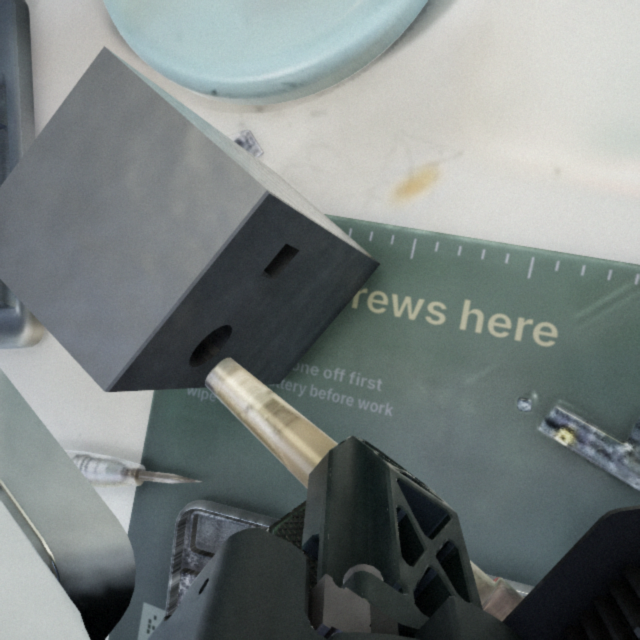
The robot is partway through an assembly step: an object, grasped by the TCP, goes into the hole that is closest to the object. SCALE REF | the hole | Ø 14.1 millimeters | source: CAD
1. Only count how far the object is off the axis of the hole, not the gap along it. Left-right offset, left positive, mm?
3.2 mm
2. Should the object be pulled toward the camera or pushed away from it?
pushed
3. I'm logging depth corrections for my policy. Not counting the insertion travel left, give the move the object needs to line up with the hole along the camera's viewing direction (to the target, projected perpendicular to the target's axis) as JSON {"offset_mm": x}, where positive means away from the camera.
{"offset_mm": 4.9}
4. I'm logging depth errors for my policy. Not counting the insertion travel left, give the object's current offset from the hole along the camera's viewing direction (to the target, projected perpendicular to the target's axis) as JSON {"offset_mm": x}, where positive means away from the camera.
{"offset_mm": -4.9}
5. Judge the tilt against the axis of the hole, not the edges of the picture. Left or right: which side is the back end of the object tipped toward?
Right
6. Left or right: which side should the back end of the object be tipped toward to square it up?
Left
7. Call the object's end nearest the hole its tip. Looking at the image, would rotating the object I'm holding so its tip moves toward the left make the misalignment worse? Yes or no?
Yes
